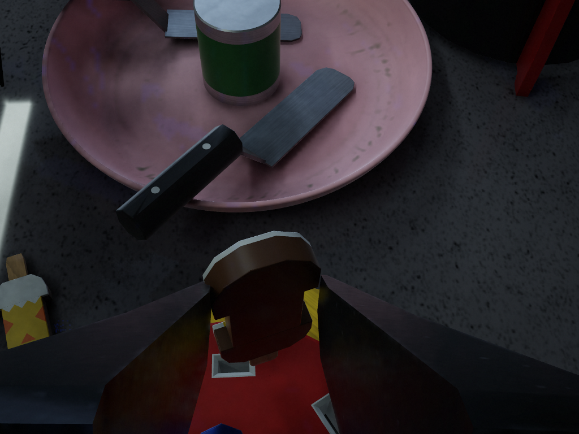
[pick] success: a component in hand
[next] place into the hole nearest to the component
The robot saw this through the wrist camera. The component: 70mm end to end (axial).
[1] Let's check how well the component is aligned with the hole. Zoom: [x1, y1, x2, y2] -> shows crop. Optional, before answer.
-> [200, 284, 350, 434]
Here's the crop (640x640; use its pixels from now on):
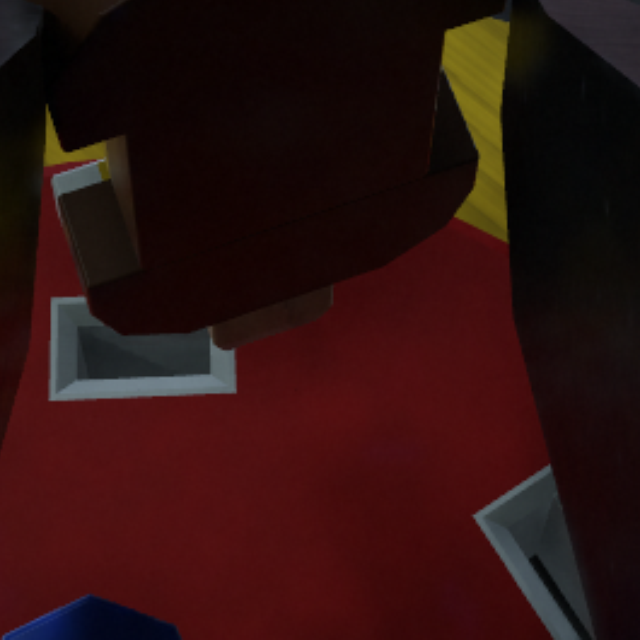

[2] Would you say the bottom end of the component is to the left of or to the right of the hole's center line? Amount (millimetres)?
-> right, 9.4 mm

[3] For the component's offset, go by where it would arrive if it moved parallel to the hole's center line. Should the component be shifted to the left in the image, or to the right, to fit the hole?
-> It should be shifted to the left.

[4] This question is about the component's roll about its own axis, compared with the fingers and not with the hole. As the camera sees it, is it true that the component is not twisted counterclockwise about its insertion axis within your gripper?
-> No

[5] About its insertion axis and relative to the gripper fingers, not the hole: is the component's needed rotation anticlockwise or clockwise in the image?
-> clockwise

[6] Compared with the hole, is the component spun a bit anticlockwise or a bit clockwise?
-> anticlockwise

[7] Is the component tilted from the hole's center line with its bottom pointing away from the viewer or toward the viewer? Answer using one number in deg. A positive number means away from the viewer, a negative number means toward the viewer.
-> -1

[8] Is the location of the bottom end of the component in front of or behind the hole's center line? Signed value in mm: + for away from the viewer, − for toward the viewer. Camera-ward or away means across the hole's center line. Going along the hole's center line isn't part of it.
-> -2.9

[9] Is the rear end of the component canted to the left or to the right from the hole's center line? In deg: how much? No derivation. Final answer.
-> right, 1°
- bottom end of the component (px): (267, 327)
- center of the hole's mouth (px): (142, 344)
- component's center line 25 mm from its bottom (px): (267, 197)
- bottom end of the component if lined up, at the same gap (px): (136, 304)
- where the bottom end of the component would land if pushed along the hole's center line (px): (269, 367)
